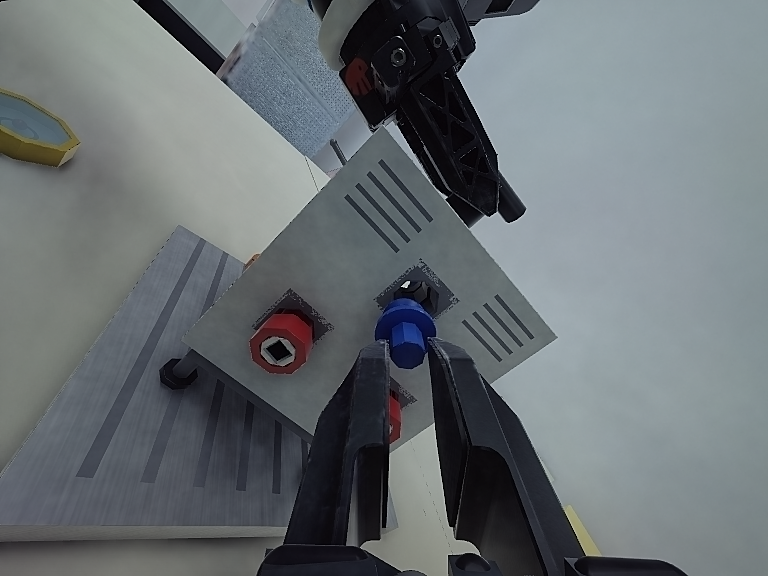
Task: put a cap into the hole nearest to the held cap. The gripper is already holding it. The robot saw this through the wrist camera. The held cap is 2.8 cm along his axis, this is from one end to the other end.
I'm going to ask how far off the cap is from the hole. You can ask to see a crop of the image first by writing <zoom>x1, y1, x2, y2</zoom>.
<zoom>370, 260, 480, 370</zoom>
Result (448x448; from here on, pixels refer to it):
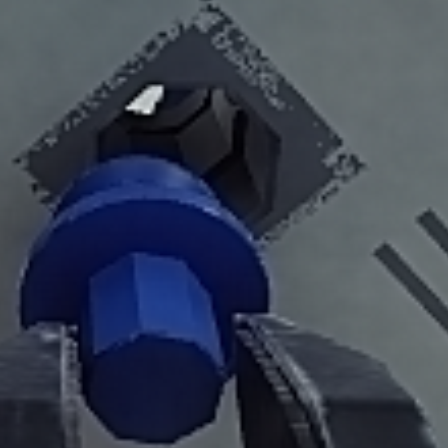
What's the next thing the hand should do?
Shift the cap 6.1 mm right and 1.7 mm to the near side. Then guide it straight in.
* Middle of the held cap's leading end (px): (134, 227)
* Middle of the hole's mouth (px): (181, 170)
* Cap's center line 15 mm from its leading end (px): (144, 305)
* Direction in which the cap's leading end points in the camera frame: [0.00, -0.38, 0.92]
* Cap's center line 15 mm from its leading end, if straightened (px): (147, 300)
